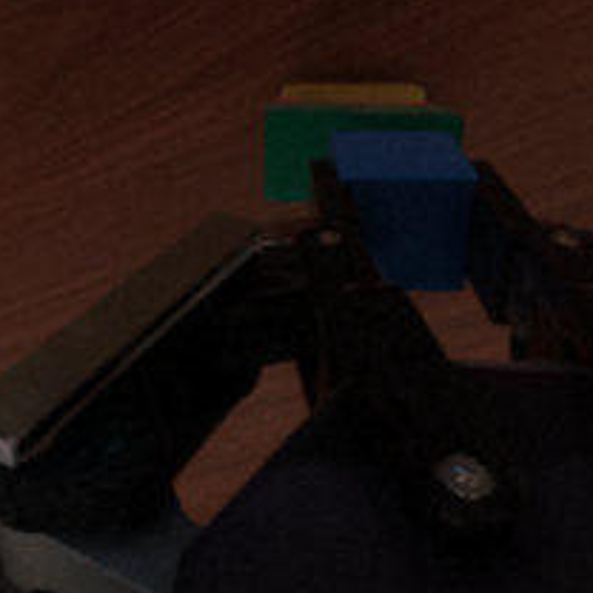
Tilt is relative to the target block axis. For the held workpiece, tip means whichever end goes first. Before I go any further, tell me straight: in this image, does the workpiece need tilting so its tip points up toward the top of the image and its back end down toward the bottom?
No
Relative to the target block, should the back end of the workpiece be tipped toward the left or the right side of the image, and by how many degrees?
Toward the left side, 4 degrees
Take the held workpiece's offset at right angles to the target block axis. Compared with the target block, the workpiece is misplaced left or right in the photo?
Right
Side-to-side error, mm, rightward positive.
3.6 mm
